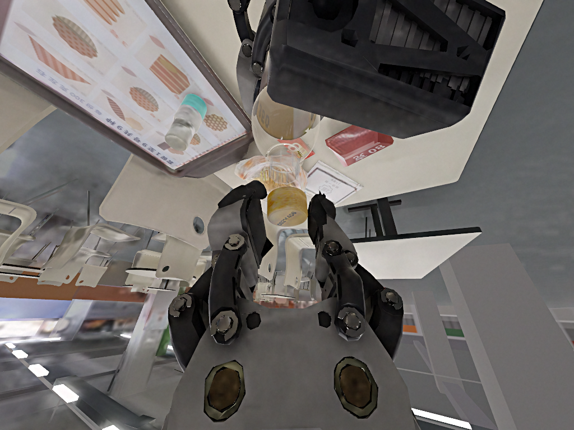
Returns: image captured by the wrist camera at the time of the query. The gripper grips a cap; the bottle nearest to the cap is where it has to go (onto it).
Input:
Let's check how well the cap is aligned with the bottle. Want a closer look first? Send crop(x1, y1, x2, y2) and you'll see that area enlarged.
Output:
crop(260, 140, 360, 240)
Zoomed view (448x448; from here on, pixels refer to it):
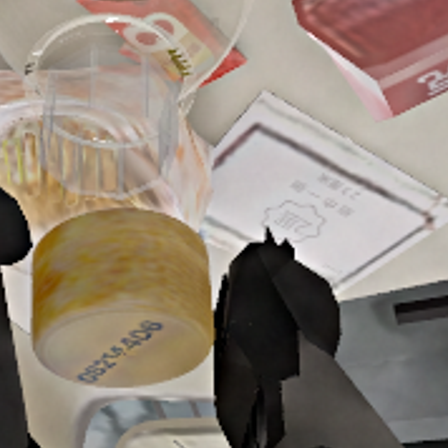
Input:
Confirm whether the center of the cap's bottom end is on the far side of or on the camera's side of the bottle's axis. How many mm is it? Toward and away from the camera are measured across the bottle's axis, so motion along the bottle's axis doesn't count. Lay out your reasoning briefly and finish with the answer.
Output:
Leading end at (120, 261), bottle at (107, 155)
Gap along the axis ≈ 16.0 mm
Pushed straight on, it lands at (122, 186)
Its miss has a component of 30.7 px away from the camera
Scale that way ≈ 3.9 px/mm
Offset = 30.7 / 3.9 = 7.9 mm
=> 7.9 mm to the far side
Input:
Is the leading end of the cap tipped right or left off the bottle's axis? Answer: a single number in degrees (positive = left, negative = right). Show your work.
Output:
Leading end at (120, 261)
10 mm back along its center line: (122, 313)
If it were straight, that would be at (118, 313)
The difference has a component of 3.7 px right
At about 6.28 px/mm, that's 3.7 / 6.28 = 0.6 mm
Its back end leans asin(0.6 / 10) = 3° that way, so its leading end points left
=> +3
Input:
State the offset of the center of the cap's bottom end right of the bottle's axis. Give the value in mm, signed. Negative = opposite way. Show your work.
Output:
Leading end at (120, 261), bottle at (107, 155)
Gap along the axis ≈ 16.0 mm
Pushed straight on, it lands at (122, 186)
Its miss has a component of 16.9 px right
Scale that way ≈ 5.84 px/mm
Offset = 16.9 / 5.84 = 2.9 mm
=> +2.9
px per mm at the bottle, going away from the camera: 4.1
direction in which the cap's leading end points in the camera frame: [-0.03, -0.87, 0.49]
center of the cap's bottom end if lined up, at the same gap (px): (103, 232)
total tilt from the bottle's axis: 4 degrees
